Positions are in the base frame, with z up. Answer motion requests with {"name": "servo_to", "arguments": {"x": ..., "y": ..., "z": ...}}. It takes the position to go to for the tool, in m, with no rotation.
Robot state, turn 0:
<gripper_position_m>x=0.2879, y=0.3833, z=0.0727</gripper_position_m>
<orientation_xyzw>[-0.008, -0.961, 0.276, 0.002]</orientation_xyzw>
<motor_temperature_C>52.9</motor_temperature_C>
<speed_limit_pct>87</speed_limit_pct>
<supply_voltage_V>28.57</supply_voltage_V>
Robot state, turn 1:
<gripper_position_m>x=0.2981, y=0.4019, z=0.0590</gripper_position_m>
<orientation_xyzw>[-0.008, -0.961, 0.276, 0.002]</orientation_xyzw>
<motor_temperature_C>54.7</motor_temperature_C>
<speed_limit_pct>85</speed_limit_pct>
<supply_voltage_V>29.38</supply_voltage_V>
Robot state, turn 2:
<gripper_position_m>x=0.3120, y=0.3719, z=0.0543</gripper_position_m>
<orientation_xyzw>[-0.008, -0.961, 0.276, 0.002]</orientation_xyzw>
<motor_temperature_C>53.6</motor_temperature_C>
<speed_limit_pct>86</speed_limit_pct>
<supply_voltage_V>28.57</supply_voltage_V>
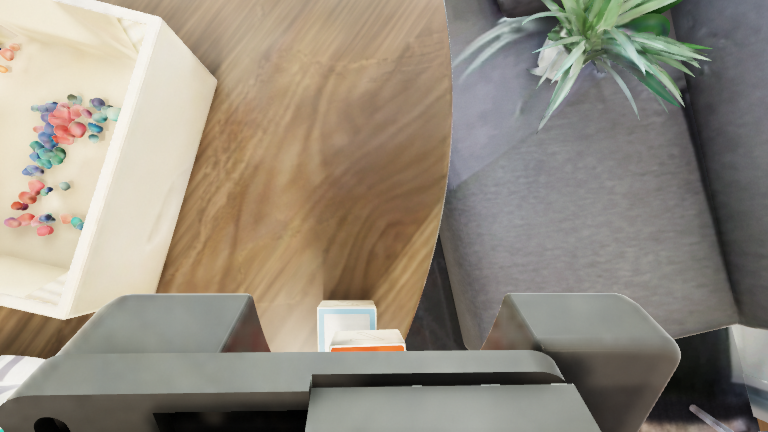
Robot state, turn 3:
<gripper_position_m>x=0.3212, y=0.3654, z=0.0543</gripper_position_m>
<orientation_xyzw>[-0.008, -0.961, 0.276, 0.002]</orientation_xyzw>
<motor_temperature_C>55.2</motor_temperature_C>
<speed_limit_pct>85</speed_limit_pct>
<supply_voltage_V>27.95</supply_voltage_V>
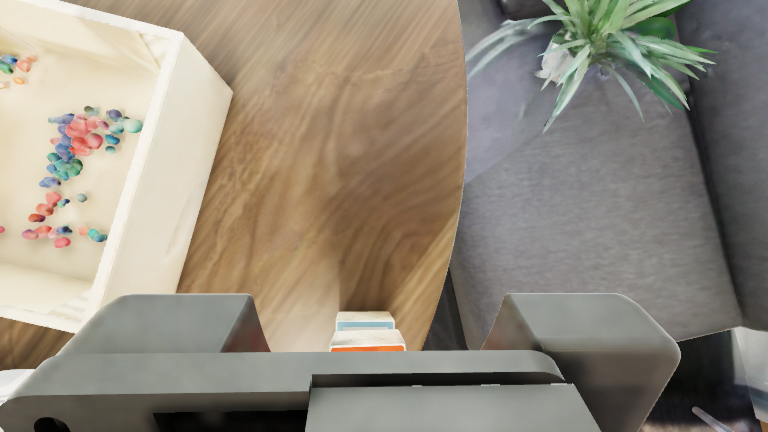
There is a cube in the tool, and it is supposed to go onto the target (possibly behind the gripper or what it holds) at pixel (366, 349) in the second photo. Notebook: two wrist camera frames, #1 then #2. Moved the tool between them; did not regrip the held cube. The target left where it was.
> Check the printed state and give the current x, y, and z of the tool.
x=0.3212, y=0.3654, z=0.0543

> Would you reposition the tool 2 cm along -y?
{"name": "servo_to", "arguments": {"x": 0.3212, "y": 0.3454, "z": 0.0543}}
